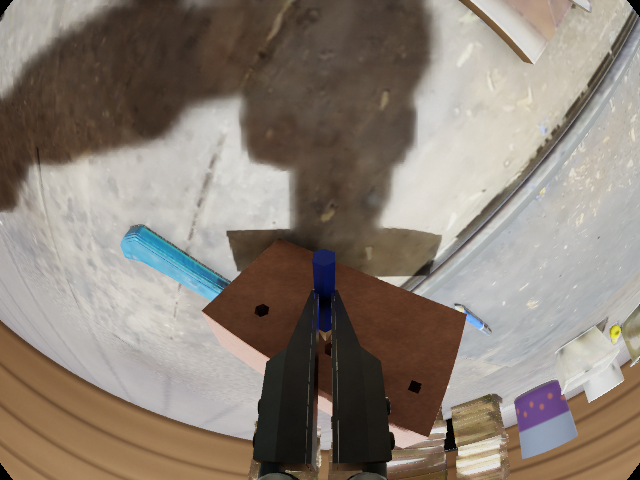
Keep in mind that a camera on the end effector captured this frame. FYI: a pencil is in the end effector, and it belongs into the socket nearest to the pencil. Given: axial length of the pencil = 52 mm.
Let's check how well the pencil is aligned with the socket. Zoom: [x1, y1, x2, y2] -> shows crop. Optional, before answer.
[280, 280, 380, 380]
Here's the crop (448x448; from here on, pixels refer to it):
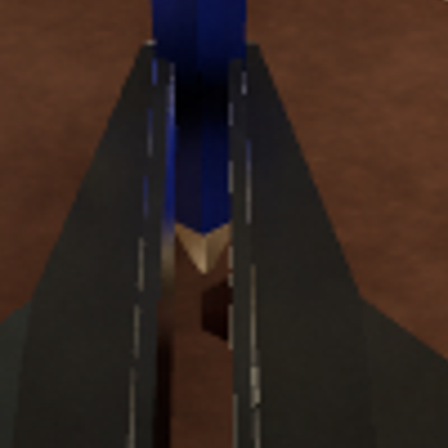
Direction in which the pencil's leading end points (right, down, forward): [0.03, 0.77, 0.64]
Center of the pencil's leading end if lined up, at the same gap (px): (240, 251)
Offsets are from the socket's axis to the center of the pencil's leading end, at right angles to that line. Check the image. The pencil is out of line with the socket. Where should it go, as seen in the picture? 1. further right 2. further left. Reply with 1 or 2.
1
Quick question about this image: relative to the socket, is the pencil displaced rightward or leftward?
It's displaced leftward.
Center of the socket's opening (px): (235, 309)
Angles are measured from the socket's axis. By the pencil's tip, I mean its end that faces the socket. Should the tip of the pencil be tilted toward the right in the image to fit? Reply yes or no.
no
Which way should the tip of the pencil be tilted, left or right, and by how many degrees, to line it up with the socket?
Left, 1.5 degrees
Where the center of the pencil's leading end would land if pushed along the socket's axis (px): (203, 325)
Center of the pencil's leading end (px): (205, 268)
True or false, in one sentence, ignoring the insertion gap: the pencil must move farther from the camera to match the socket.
True, it must move farther from the camera.
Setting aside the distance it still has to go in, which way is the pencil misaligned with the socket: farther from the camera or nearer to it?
Nearer
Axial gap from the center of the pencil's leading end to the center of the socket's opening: 13.8 mm
